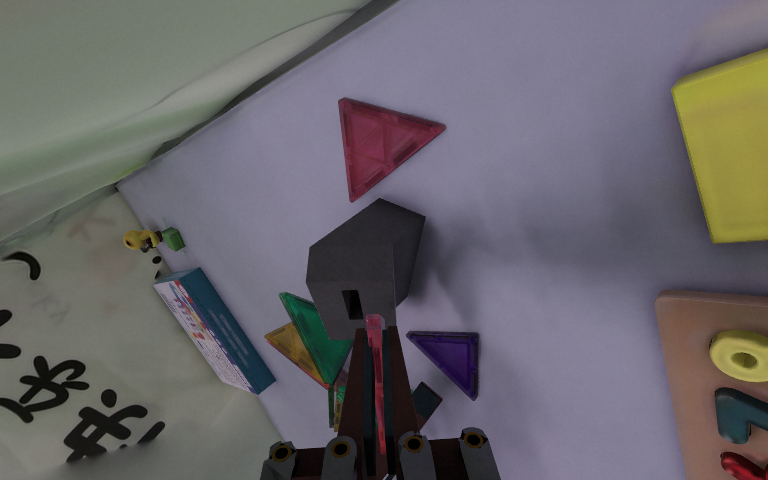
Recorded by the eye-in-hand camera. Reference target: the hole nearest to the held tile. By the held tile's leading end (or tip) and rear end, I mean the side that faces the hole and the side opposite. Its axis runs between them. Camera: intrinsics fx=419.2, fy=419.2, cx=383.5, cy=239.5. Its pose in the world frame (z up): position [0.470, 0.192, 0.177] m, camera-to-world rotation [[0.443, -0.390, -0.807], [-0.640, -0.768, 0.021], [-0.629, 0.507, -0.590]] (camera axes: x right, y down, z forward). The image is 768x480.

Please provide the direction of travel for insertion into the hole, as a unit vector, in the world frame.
[-0.14, 0.65, -0.75]
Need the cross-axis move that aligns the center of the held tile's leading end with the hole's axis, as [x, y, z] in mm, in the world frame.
[-8.9, 9.0, 9.5]
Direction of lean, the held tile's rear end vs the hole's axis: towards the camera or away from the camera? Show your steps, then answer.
If it were straight, the held tile would be seen about 66° from end-on
It's seen about 43° from end-on
Its rear end leans 66 - 43 = 23° towards the camera, so its leading end points away from the camera
=> towards
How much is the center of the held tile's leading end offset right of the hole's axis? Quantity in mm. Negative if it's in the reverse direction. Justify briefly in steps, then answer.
Leading end at (379, 319), hole at (353, 305)
Gap along the axis ≈ 9.8 mm
Pushed straight in, it lands at (379, 304)
Its miss has a component of 26.0 px right
Scale that way ≈ 1.67 px/mm
Offset = 26.0 / 1.67 = 15.6 mm
=> 15.6
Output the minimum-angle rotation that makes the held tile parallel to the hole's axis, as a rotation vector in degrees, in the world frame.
[9, -15, -15]
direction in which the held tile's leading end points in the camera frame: [-0.02, -0.54, 0.84]
